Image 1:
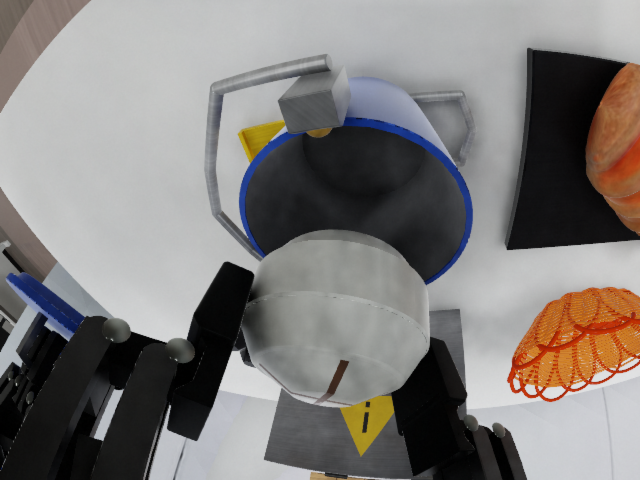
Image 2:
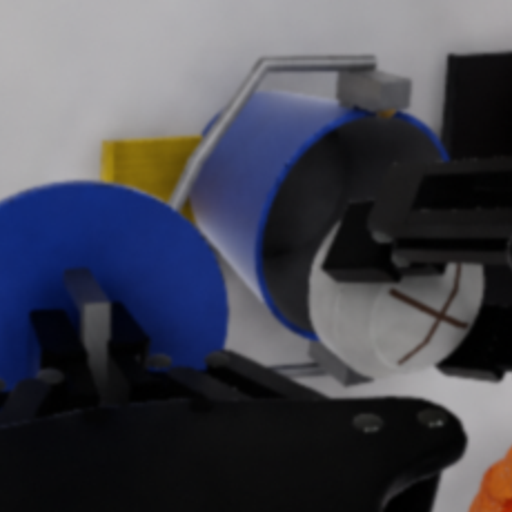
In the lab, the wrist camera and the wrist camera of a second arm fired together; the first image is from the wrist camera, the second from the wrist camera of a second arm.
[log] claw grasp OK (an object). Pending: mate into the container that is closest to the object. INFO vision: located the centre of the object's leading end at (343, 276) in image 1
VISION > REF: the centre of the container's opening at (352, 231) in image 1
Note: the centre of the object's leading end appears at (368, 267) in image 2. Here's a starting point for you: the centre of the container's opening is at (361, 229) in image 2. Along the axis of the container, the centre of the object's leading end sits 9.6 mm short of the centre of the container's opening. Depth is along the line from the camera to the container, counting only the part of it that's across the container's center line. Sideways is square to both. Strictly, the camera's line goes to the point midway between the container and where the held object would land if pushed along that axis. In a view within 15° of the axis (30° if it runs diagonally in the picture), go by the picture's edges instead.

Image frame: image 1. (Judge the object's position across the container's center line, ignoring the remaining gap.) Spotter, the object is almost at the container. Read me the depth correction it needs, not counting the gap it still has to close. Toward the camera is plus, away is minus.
+8 mm
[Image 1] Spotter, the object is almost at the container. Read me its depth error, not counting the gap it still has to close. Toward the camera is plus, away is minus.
-8 mm
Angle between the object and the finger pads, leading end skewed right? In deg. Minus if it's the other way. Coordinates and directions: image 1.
0
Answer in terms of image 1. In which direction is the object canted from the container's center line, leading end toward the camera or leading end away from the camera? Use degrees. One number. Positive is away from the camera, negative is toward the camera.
-1
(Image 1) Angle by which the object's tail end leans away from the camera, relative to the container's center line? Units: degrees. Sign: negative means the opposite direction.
1
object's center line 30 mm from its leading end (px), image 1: (325, 382)
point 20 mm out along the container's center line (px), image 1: (344, 291)
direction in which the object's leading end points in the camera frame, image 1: [0.17, -0.72, 0.67]
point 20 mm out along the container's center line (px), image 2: (402, 252)
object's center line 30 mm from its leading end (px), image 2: (431, 310)
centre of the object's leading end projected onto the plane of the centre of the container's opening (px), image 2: (349, 255)
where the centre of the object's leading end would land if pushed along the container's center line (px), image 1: (347, 250)
